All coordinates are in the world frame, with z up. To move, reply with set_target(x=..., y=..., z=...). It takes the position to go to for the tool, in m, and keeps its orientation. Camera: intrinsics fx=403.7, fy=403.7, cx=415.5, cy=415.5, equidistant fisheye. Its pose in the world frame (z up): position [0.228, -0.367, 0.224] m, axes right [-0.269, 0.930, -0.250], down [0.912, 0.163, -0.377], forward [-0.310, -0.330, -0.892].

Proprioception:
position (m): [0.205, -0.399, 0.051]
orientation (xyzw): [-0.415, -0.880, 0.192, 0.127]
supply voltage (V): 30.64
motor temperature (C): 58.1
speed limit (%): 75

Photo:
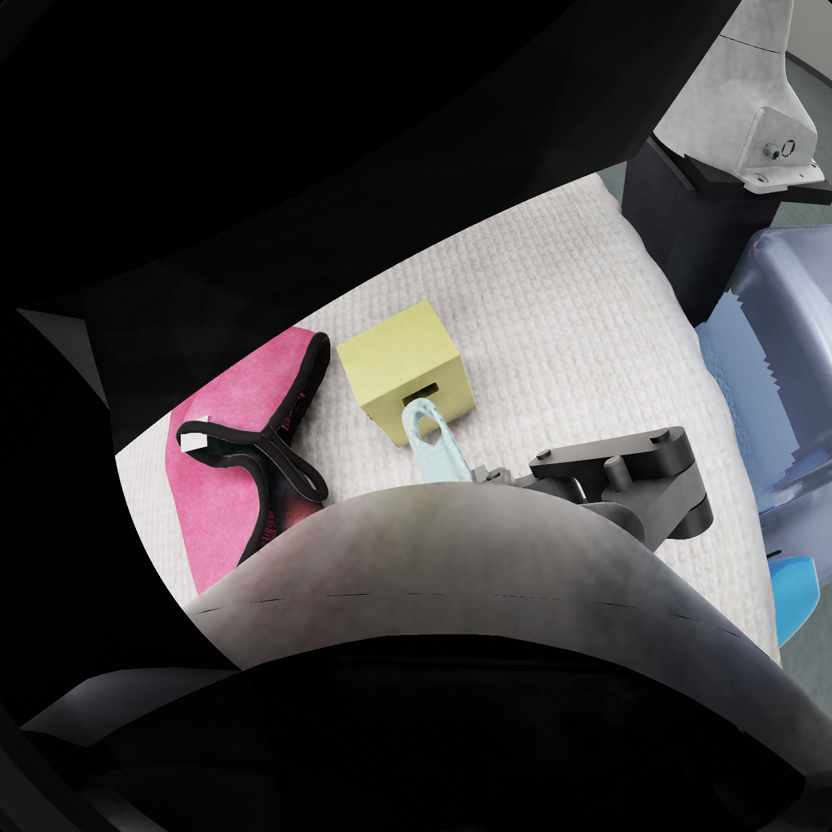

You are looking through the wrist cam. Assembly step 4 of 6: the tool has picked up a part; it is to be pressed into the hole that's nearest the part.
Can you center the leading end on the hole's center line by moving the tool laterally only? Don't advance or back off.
set_target(x=0.202, y=-0.396, z=0.045)
